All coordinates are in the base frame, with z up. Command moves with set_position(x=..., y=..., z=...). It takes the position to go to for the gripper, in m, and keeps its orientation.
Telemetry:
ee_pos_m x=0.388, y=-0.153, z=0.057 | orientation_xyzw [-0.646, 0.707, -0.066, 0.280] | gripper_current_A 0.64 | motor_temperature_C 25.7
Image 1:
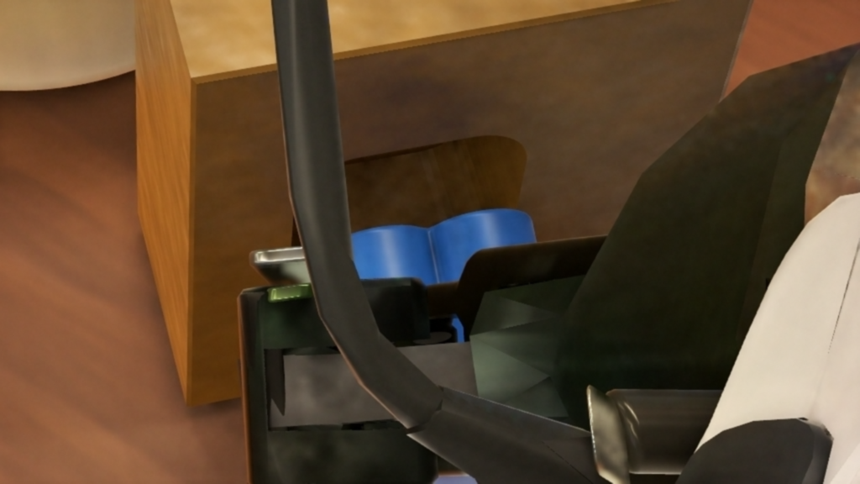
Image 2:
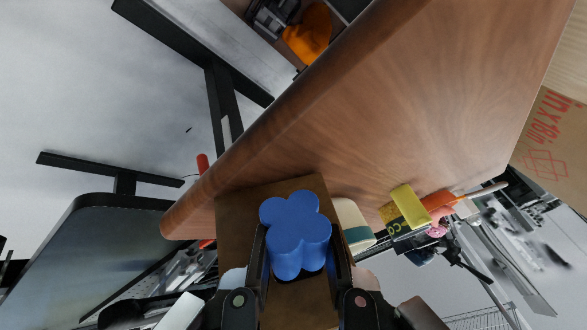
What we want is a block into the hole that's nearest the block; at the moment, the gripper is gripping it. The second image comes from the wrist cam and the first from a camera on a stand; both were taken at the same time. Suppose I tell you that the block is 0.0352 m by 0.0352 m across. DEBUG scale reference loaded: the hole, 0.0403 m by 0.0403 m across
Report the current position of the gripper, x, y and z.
x=0.388, y=-0.153, z=0.057
